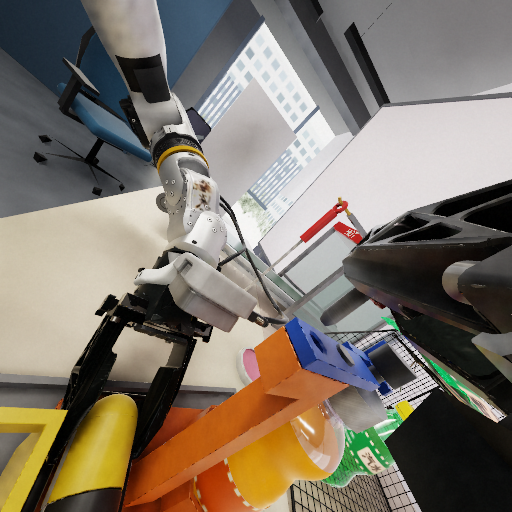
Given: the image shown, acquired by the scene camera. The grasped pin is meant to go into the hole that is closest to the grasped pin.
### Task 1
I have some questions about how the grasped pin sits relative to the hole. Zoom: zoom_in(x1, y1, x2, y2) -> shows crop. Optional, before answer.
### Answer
zoom_in(280, 280, 380, 380)
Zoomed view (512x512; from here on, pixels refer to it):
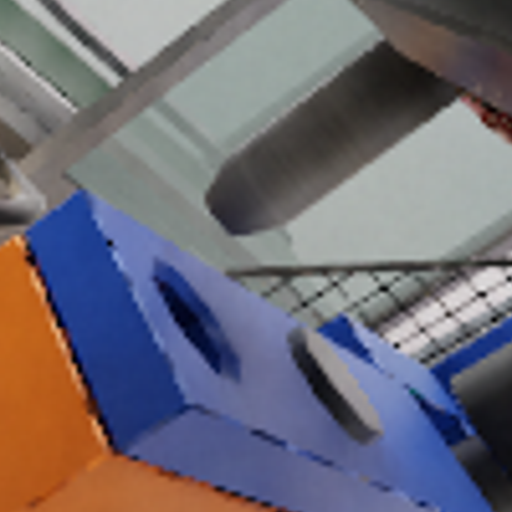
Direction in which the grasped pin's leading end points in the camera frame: [-0.71, 0.67, 0.23]
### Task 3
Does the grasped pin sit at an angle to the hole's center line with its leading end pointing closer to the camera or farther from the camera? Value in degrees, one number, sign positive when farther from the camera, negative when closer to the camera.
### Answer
0
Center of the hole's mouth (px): (195,318)
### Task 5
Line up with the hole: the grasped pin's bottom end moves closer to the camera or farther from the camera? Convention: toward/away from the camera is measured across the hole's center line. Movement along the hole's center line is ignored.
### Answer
Closer
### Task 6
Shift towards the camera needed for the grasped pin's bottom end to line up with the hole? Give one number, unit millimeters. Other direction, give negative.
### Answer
6.3
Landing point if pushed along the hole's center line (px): (171,252)
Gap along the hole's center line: 5.2 mm
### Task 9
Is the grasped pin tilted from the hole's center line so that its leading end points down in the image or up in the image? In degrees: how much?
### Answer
1° down
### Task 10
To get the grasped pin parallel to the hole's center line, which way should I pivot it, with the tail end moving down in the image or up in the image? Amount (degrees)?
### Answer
1° down
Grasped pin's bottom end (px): (219,218)
